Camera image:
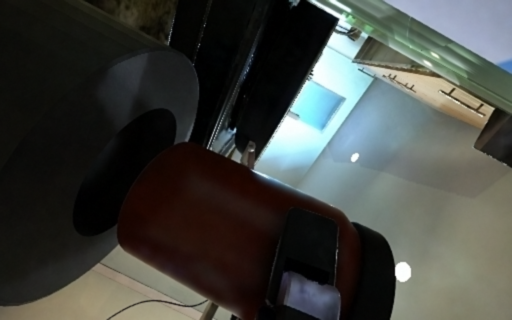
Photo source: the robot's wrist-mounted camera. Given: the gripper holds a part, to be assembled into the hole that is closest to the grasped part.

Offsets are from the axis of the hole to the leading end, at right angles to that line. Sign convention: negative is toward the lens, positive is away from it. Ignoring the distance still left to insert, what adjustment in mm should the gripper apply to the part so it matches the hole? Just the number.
-19
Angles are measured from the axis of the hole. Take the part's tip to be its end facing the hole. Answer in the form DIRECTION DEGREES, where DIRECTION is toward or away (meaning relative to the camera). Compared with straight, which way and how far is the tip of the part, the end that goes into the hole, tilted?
away 11
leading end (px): (164, 192)
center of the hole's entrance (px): (137, 170)
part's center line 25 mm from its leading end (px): (199, 210)
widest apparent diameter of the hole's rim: 153 px
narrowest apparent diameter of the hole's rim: 62 px
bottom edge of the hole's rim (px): (92, 236)
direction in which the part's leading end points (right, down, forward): [-0.90, -0.40, 0.15]
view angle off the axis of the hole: 68°
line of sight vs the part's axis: 64°
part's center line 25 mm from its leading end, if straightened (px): (200, 211)
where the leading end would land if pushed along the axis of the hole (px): (144, 183)
